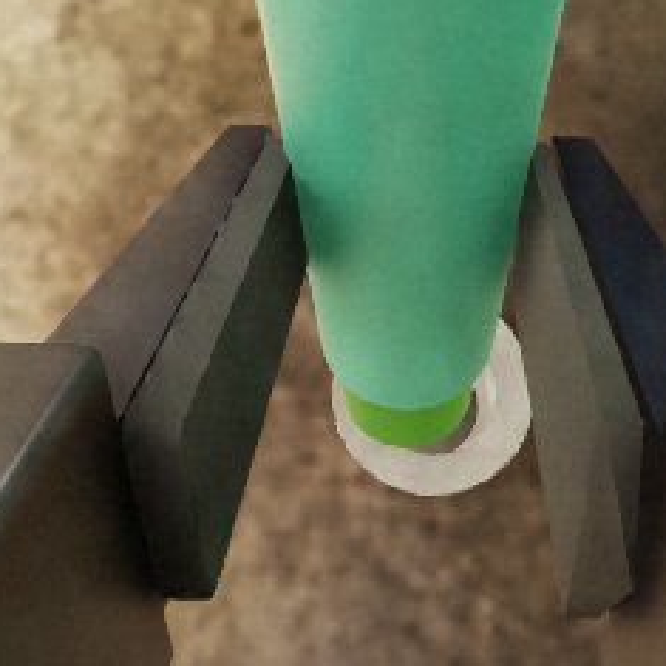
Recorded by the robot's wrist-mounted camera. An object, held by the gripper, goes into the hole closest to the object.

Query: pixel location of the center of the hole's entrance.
(433, 391)
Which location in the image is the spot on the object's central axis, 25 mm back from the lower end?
(408, 305)
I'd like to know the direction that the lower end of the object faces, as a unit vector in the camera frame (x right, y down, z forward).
[-0.04, 0.52, 0.85]
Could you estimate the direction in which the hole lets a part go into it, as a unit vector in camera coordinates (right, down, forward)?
[-0.04, 0.20, 0.98]
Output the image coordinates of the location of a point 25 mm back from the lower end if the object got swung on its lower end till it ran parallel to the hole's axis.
(407, 370)
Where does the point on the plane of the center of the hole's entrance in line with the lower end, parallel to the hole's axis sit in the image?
(407, 403)
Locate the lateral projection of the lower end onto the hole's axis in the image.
(439, 374)
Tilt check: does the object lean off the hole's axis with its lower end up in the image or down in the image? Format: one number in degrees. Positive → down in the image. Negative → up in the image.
20
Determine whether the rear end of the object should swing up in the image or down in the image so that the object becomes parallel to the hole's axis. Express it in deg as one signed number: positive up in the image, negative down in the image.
-20
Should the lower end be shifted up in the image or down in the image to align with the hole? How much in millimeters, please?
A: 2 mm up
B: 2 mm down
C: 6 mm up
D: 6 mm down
A
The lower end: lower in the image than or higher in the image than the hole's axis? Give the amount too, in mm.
2 mm lower
